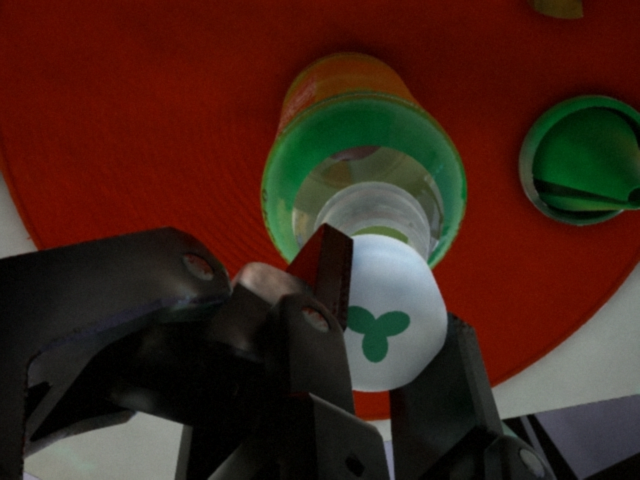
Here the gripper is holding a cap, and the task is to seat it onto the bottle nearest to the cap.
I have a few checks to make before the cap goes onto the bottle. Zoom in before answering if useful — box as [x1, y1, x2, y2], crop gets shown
[270, 160, 500, 390]
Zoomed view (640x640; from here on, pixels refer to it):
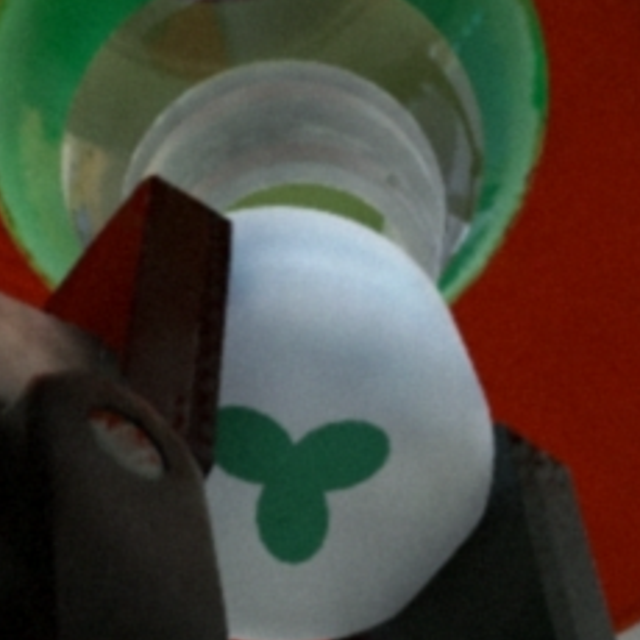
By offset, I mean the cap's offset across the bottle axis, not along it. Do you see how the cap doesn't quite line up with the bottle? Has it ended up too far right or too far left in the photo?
It's ended up too far left.
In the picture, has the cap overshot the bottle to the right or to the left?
It has overshot to the left.
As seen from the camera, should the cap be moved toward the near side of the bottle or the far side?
far
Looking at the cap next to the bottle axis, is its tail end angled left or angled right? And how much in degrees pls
1 deg right
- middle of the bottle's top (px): x=298, y=291
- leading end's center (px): x=272, y=381
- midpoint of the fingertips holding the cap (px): x=276, y=409
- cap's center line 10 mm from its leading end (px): x=282, y=434
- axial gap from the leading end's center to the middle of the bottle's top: 21.6 mm
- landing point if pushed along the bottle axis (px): x=256, y=278
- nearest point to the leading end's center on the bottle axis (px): x=319, y=395
